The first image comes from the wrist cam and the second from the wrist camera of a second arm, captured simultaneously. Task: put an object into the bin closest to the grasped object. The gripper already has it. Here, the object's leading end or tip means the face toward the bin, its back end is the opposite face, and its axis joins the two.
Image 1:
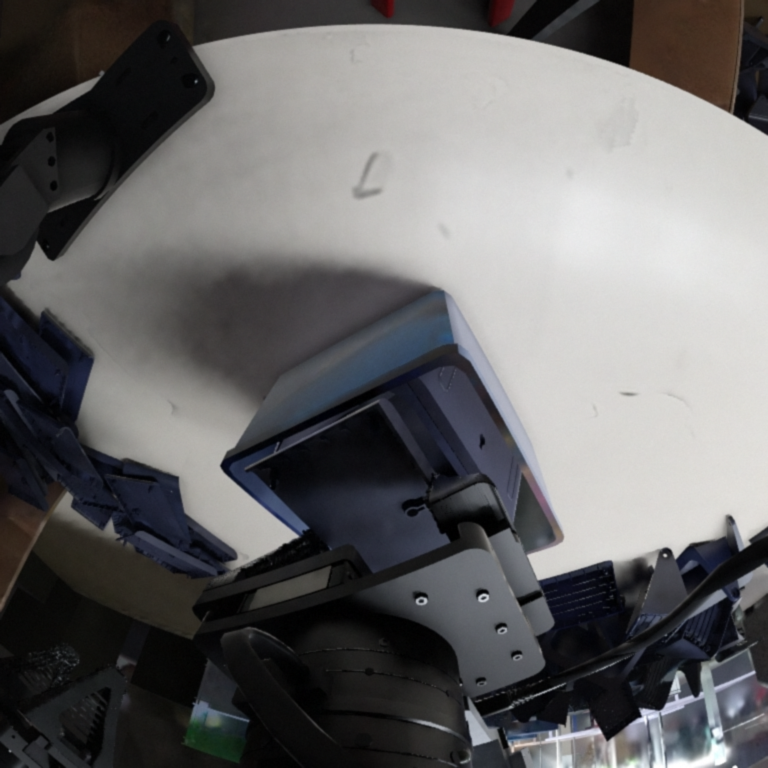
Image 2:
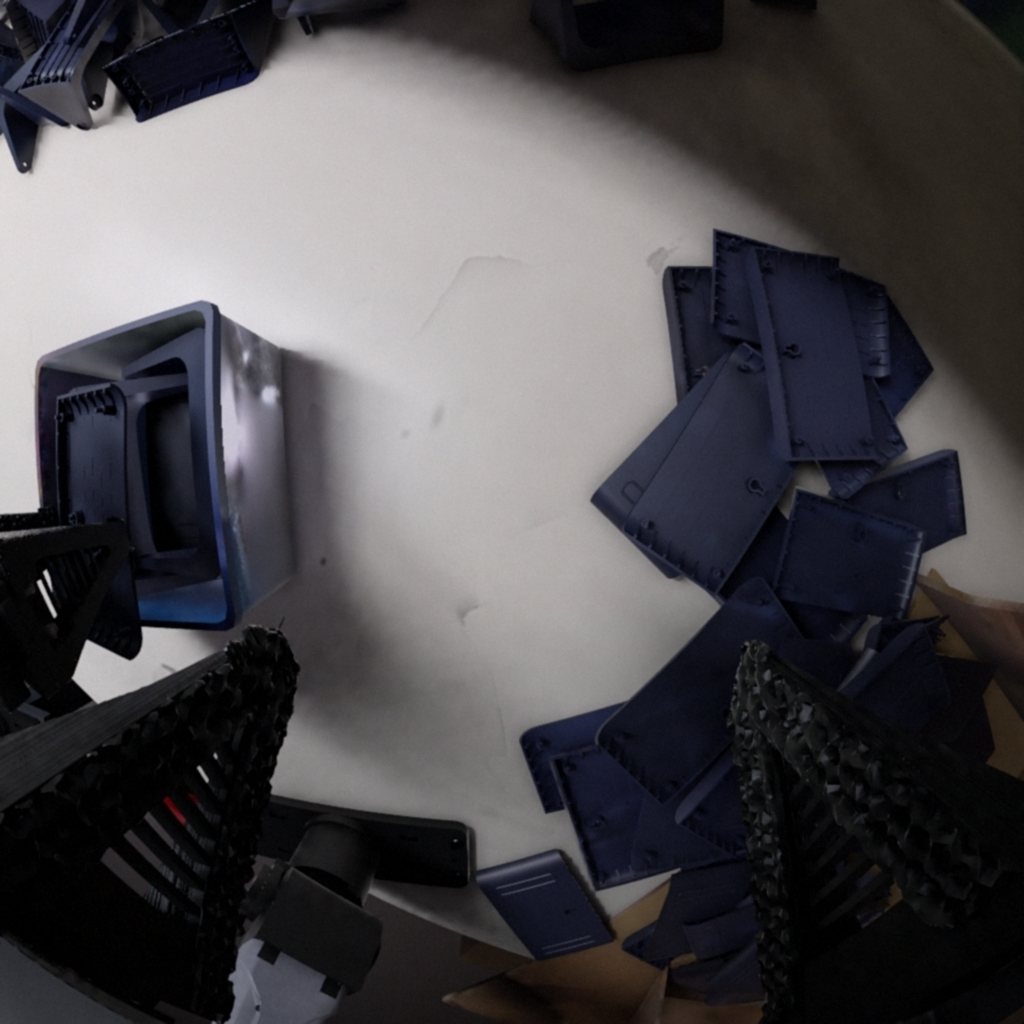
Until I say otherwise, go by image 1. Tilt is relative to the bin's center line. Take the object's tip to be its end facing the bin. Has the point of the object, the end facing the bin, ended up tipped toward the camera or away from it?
Away from it
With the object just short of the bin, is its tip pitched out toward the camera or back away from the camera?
Back away from the camera
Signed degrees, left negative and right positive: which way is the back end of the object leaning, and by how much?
+12°
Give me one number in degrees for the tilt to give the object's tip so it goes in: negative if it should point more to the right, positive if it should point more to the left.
-12°
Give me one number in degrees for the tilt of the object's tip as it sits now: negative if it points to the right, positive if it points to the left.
+12°
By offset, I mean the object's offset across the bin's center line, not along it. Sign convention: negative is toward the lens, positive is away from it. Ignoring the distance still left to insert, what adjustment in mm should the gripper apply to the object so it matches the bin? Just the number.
18
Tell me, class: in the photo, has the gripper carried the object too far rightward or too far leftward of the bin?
It has carried it too far leftward.
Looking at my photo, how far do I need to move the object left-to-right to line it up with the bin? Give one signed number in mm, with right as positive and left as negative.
+12 mm
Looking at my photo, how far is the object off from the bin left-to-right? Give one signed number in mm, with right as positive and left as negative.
-12 mm
